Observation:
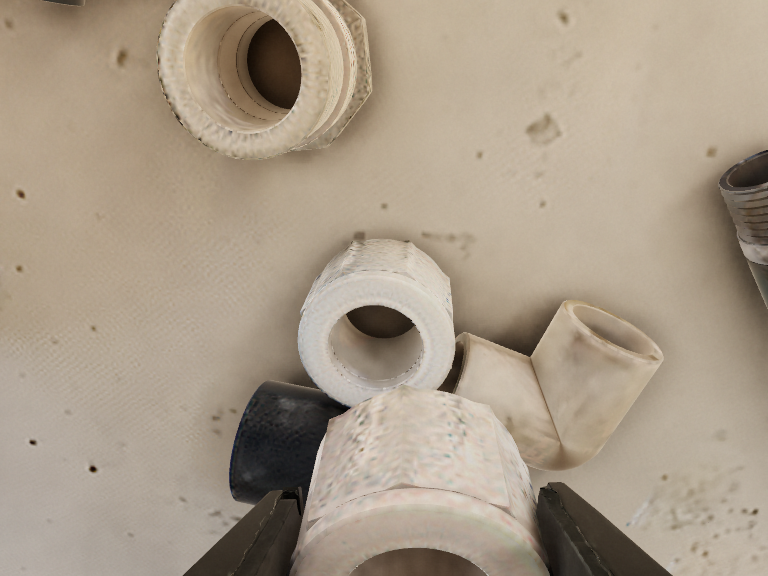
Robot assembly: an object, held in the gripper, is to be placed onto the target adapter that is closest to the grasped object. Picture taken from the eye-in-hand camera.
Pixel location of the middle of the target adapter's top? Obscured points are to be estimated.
x=375, y=348
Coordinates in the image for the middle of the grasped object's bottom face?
x=417, y=474
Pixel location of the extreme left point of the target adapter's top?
x=296, y=341
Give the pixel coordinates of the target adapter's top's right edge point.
x=455, y=355
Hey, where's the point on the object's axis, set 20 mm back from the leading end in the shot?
x=418, y=566
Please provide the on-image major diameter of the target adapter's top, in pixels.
159 px
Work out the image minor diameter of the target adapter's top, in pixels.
138 px
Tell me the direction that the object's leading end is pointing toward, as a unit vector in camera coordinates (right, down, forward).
[0.05, -0.41, 0.91]
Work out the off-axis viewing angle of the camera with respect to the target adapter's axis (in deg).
29°
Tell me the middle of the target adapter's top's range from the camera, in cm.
13.8 cm
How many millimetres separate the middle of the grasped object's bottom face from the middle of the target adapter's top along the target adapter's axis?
36 mm
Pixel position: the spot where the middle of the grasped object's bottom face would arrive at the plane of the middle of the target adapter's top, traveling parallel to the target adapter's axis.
x=419, y=371
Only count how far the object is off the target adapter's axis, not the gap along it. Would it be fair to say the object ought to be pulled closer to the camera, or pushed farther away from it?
pulled
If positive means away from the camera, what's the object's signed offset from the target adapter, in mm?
+5 mm
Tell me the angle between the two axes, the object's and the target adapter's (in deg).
2°
